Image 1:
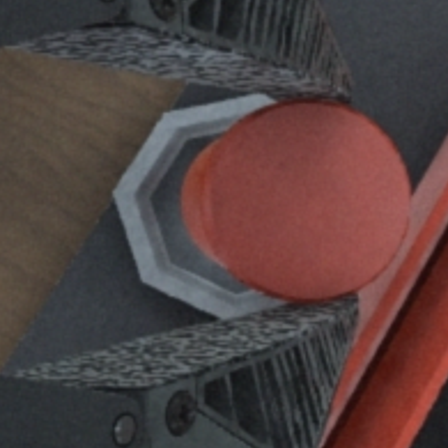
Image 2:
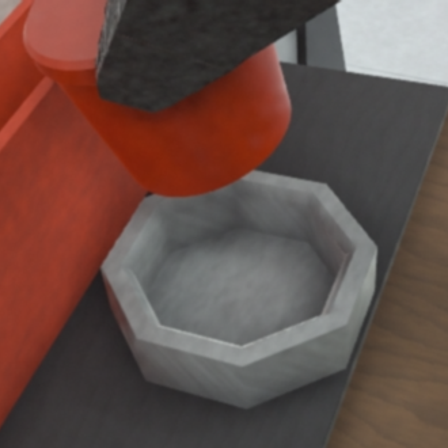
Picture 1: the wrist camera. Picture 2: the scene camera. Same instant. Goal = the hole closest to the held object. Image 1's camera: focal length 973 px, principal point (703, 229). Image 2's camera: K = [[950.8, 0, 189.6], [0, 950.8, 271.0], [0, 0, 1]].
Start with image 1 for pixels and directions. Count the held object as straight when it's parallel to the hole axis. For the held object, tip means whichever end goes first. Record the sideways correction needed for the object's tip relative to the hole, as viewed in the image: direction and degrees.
Right, 16.6°
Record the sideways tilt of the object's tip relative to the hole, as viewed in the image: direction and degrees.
Left, 16.6°
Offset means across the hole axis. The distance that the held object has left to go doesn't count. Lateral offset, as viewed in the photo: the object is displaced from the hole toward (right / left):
Right
